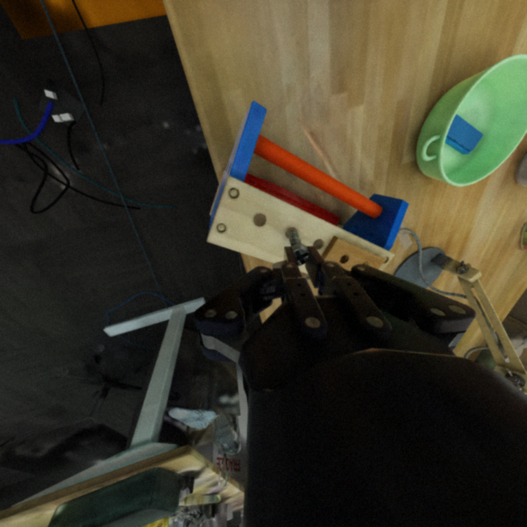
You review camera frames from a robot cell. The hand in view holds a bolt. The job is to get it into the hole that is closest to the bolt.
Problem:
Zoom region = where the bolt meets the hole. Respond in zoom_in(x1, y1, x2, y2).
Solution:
zoom_in(250, 190, 350, 290)
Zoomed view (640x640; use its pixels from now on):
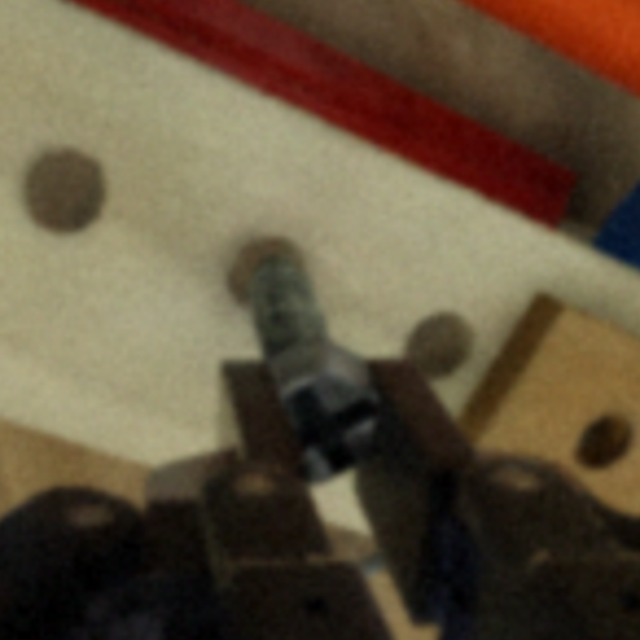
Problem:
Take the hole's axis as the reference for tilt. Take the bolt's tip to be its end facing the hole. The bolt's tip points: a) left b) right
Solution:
b
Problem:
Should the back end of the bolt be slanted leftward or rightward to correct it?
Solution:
It should be slanted rightward.
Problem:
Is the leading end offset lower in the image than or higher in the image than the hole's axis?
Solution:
higher
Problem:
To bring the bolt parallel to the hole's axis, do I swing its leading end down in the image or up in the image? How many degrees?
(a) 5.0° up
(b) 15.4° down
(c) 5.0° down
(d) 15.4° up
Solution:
c
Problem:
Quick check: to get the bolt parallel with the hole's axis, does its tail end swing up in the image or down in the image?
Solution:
up
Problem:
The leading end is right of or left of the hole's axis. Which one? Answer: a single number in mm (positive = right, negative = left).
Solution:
-1
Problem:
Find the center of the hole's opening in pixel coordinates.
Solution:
(267, 275)
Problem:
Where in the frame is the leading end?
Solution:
(273, 272)
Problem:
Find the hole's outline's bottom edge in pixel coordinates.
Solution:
(264, 311)
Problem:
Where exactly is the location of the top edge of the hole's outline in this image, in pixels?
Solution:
(270, 237)
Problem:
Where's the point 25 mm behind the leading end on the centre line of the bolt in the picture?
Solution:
(294, 340)
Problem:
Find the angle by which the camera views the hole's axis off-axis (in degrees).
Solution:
28.7
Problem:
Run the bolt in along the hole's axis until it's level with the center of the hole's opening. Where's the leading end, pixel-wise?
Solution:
(264, 263)
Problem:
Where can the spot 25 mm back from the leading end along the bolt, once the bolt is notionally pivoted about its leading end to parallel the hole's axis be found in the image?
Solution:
(327, 326)
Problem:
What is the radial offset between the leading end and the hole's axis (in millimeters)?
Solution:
2
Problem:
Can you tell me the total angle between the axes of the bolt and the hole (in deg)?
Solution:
12.8
